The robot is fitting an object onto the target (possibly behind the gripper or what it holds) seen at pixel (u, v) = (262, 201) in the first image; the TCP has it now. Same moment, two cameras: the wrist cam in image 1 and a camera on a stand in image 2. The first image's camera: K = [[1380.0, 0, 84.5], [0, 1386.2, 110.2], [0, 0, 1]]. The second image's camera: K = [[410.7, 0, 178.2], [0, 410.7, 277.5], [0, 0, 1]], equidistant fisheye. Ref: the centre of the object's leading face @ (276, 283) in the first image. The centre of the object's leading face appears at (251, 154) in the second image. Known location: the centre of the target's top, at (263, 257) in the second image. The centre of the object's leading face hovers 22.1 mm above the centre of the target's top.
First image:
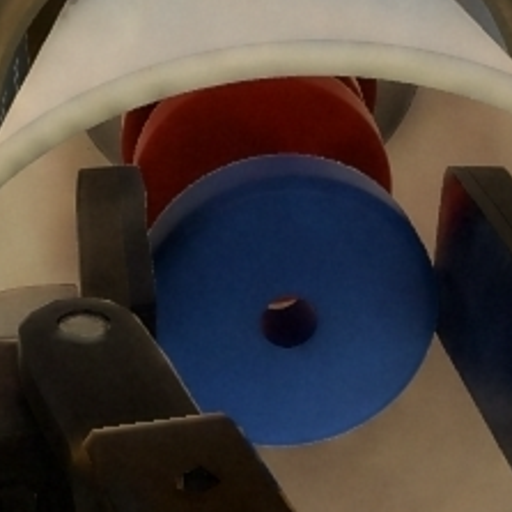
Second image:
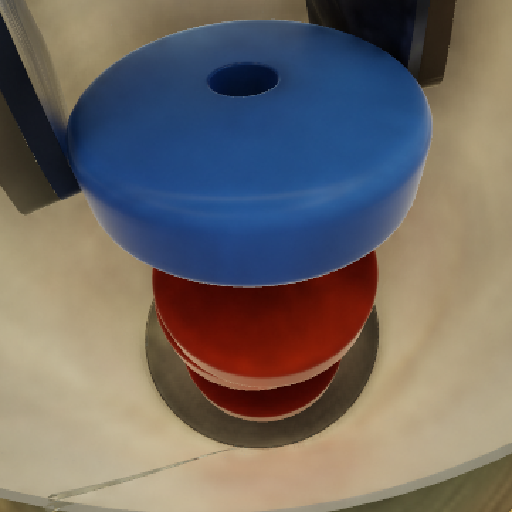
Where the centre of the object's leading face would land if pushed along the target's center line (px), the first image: (263, 198)
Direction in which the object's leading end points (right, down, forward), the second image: [0.19, 0.56, 0.81]

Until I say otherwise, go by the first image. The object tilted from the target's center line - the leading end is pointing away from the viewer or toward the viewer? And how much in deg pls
4 degrees away

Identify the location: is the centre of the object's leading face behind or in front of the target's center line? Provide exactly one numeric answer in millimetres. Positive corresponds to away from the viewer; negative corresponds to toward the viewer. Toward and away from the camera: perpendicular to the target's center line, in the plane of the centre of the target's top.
-0.5
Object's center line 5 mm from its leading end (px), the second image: (247, 118)
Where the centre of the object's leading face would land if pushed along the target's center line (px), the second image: (262, 255)
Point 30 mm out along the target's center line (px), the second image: (244, 103)
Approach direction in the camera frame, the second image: [0.23, 0.47, 0.86]

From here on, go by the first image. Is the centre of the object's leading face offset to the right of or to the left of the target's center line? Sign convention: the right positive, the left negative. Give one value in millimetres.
0.2
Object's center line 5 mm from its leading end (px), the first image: (282, 302)
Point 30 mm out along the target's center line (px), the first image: (281, 322)

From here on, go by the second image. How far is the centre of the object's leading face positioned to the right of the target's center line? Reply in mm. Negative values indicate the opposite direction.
-0.1

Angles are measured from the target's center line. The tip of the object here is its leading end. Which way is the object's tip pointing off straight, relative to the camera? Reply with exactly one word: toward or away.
toward

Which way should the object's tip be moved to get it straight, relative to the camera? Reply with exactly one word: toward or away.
away
